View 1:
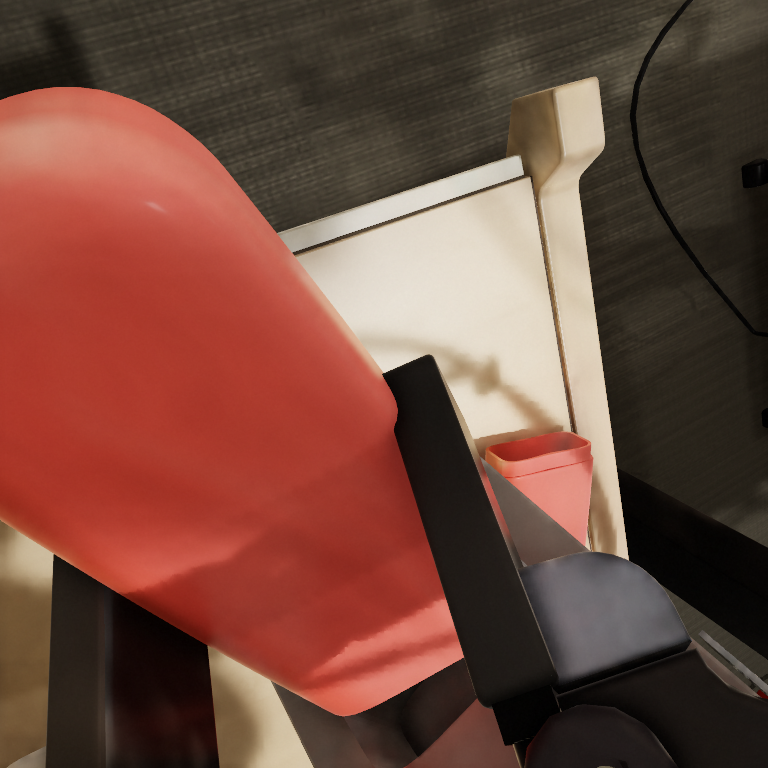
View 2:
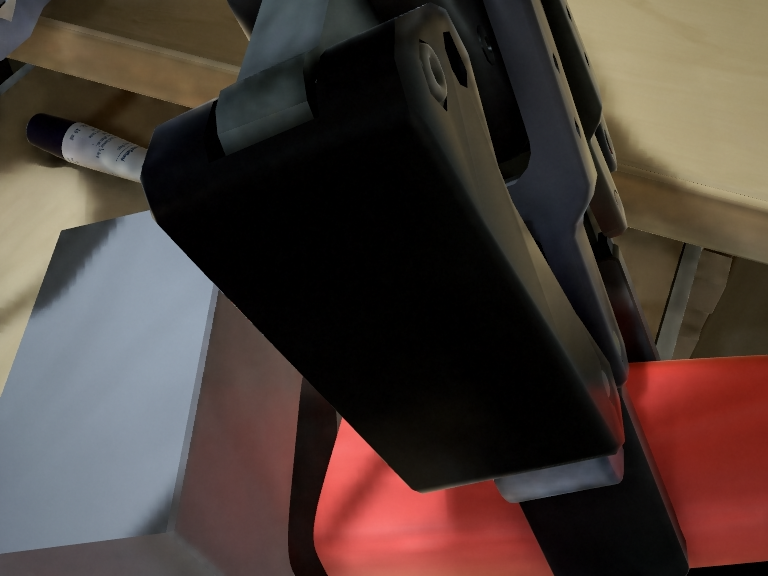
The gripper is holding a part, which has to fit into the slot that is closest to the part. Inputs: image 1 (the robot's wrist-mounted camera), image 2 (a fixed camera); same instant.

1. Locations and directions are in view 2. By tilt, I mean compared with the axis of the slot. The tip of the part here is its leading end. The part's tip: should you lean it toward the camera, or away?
toward

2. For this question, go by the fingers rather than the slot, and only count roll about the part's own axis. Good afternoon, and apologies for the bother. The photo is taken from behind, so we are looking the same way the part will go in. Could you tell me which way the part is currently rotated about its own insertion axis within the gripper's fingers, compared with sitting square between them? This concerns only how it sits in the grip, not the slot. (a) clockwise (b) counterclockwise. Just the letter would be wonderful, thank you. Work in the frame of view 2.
b

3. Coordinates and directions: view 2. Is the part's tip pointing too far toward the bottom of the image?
No

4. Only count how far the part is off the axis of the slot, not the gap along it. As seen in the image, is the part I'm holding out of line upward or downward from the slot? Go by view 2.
downward

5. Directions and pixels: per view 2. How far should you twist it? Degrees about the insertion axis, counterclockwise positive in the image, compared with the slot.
+14

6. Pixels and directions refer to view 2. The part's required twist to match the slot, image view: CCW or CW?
CCW

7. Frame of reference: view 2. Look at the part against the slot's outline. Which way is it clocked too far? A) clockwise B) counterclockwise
A

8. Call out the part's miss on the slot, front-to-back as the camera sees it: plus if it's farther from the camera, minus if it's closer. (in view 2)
+4.0 mm

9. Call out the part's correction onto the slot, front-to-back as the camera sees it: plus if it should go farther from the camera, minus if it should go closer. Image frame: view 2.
-4.0 mm

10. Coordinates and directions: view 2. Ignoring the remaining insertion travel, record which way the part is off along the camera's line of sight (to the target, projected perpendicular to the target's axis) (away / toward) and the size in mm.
Away, 4.0 mm
